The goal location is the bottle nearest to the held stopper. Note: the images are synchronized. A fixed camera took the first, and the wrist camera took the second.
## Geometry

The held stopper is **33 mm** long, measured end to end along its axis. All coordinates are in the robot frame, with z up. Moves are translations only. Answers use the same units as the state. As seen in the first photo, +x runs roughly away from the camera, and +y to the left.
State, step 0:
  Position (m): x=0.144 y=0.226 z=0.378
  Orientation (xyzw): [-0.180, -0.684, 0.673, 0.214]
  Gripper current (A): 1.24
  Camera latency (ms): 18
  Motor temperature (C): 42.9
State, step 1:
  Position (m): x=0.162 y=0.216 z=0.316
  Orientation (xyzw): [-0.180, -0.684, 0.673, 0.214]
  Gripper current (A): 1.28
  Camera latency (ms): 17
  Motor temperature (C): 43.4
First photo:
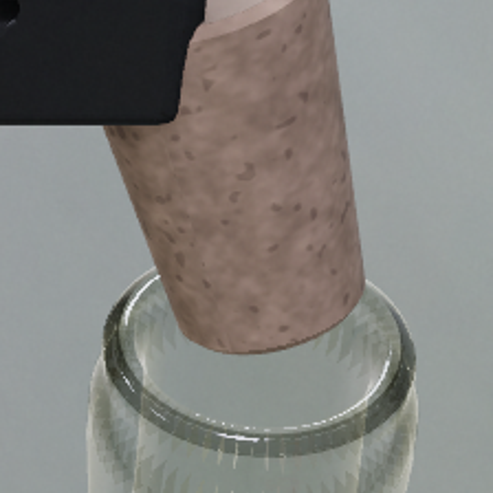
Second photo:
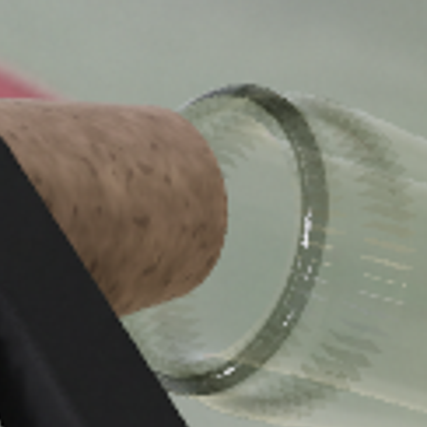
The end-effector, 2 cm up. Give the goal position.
x=0.162 y=0.216 z=0.336

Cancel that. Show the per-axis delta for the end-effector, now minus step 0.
x=0.018 y=-0.010 z=-0.062

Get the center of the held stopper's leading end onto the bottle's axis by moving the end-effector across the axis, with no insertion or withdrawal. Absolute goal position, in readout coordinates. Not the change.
x=0.164 y=0.217 z=0.316
